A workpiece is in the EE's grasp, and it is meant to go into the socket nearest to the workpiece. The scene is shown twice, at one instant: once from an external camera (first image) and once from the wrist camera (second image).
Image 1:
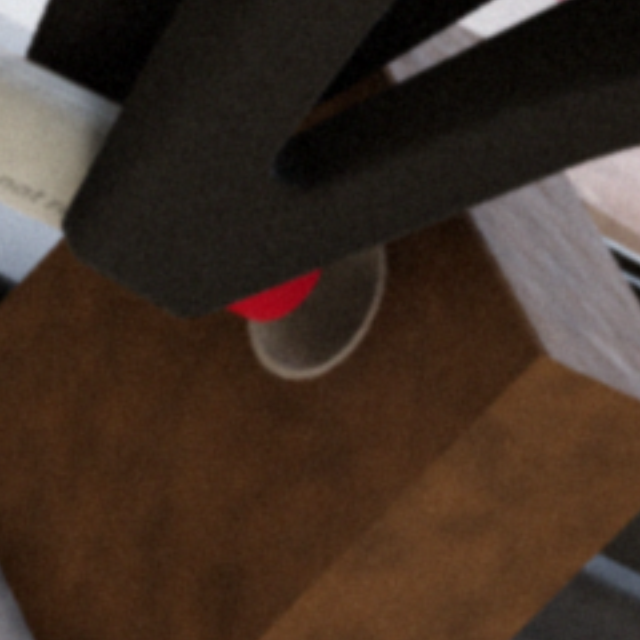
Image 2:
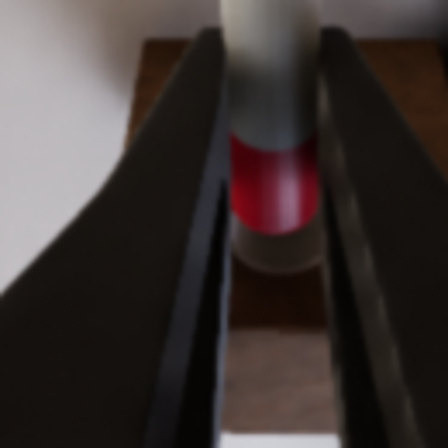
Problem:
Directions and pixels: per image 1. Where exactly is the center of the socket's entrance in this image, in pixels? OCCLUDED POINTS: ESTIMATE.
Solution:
(316, 290)
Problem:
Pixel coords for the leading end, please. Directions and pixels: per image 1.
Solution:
(290, 263)
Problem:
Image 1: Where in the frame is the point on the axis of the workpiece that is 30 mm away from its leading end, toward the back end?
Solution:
(16, 132)
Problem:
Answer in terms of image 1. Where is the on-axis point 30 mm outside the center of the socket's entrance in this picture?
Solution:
(42, 163)
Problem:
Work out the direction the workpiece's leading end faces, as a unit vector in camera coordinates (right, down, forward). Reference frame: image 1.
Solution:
[0.65, 0.30, 0.69]
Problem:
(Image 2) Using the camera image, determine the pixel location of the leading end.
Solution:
(275, 207)
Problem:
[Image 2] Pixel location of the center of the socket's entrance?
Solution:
(280, 224)
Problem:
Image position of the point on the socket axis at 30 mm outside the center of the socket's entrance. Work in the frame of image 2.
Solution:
(279, 32)
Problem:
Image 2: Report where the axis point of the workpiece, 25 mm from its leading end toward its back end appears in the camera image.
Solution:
(272, 45)
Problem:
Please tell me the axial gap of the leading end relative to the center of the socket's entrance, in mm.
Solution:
4.7 mm
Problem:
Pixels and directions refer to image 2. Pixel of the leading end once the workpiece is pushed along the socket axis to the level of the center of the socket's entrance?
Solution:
(275, 235)
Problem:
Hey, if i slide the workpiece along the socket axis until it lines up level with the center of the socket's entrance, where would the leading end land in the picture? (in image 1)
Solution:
(332, 283)
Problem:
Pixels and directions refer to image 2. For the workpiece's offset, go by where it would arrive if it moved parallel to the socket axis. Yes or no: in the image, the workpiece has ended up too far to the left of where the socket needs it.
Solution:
Yes
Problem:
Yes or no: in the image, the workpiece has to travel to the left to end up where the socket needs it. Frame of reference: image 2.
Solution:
No
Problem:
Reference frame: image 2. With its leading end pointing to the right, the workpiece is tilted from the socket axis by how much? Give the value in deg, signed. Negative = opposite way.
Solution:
0
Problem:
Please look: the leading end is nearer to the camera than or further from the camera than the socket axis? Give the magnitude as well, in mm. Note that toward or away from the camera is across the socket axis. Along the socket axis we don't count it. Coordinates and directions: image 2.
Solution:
nearer, 1.5 mm
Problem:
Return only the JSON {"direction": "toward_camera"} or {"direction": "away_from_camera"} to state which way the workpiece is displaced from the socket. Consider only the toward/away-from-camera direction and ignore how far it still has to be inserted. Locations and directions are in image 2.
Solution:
{"direction": "toward_camera"}
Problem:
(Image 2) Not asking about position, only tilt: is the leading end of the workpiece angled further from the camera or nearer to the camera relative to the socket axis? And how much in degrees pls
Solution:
0°
